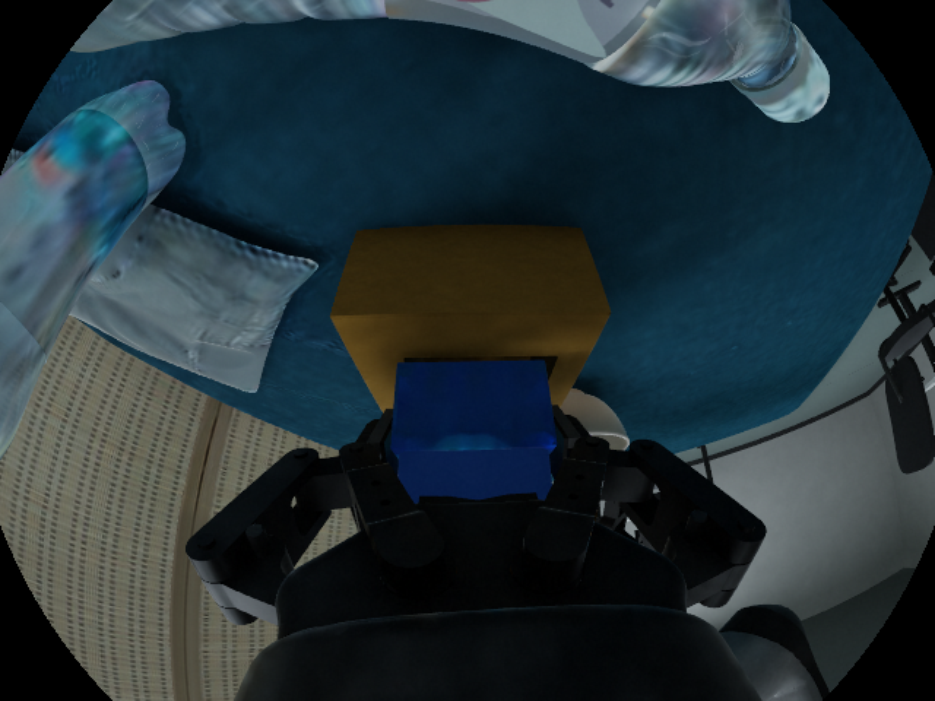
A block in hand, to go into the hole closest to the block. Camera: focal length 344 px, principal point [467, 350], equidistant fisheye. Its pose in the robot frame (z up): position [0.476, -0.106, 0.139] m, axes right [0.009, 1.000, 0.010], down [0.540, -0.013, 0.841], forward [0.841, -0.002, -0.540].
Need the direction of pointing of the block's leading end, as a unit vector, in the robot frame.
[0.00, -0.01, -1.00]
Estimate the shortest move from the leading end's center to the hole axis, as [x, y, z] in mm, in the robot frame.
[3.4, 4.5, 0.0]
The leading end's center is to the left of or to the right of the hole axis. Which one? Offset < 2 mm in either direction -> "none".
Left
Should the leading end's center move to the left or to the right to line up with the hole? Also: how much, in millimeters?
4.5 mm right
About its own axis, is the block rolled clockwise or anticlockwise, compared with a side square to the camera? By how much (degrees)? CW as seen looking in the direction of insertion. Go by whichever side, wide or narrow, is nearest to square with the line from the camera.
1° clockwise
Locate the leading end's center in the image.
[470, 394]
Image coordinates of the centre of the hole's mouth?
[479, 391]
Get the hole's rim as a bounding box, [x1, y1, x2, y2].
[402, 355, 558, 416]
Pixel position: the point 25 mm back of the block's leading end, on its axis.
[472, 442]
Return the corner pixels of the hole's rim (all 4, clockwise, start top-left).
[402, 357], [558, 355], [534, 414], [422, 416]
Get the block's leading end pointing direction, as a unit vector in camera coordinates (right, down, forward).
[-0.02, -0.84, 0.54]
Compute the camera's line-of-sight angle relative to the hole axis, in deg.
64
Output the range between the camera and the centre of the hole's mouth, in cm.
17.4 cm
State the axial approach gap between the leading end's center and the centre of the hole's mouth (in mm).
3.0
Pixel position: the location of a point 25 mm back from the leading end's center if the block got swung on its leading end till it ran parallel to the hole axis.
[471, 442]
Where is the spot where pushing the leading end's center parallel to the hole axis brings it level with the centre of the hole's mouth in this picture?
[470, 388]
